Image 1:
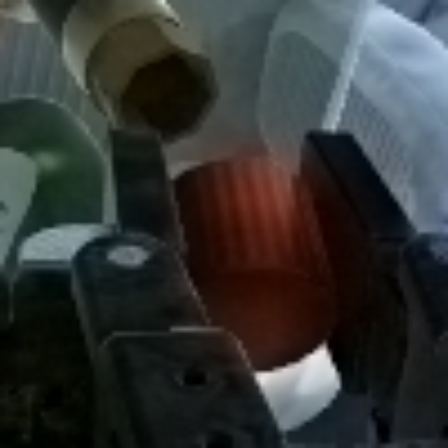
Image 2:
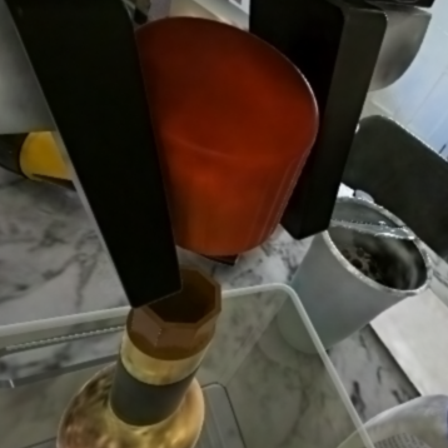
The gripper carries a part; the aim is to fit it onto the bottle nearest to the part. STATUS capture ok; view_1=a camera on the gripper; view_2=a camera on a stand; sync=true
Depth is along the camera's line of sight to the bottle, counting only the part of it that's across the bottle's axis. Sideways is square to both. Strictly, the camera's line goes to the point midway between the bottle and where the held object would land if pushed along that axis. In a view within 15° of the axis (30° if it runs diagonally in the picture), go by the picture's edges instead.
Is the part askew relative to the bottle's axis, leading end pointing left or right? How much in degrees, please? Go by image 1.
Right, 17 deg
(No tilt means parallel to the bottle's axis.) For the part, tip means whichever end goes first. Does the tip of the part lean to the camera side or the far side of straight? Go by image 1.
It leans to the camera side, by 3°.
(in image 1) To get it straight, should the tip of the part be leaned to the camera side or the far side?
Lean it 3° to the far side.
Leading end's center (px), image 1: (231, 214)
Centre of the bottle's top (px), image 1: (165, 98)
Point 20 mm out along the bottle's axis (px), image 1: (210, 163)
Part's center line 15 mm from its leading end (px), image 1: (246, 298)
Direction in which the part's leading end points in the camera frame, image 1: [0.00, -0.61, 0.79]
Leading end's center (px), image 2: (213, 194)
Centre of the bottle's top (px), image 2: (182, 294)
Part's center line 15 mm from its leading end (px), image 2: (229, 131)
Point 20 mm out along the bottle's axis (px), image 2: (202, 237)
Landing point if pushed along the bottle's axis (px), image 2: (177, 299)
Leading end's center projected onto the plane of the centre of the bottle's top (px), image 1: (156, 104)
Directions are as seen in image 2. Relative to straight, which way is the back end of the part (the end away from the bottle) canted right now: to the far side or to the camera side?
Camera side
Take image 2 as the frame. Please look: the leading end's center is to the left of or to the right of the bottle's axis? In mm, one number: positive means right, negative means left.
-0.6
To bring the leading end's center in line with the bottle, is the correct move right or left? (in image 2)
Right
